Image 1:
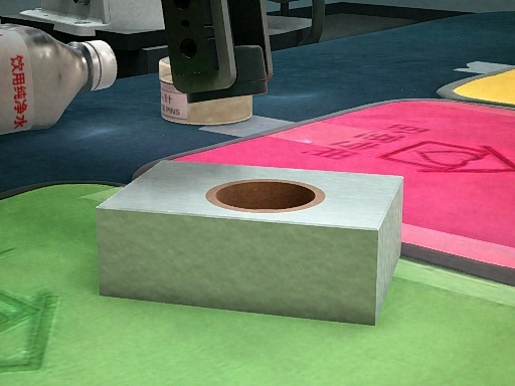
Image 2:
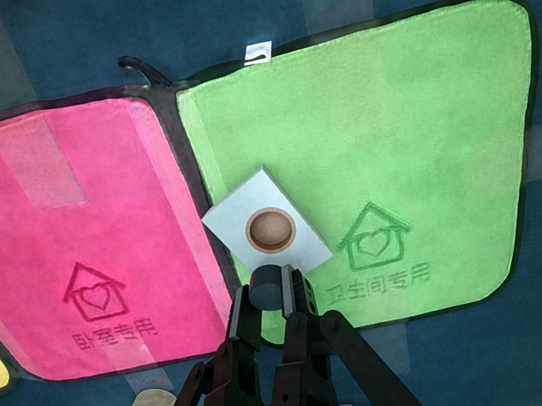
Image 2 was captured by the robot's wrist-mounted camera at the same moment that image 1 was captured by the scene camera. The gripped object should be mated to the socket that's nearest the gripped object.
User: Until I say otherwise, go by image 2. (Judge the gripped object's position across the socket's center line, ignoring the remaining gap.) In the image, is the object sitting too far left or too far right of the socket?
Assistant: Left
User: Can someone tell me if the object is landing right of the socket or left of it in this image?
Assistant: It's landing left of it.
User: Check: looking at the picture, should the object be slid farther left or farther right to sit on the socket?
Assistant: Farther right
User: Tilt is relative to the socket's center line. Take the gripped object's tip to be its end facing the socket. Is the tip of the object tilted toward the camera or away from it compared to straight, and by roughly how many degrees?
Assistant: Toward the camera, 13.6°
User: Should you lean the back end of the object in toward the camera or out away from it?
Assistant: toward
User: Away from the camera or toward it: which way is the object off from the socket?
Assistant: away
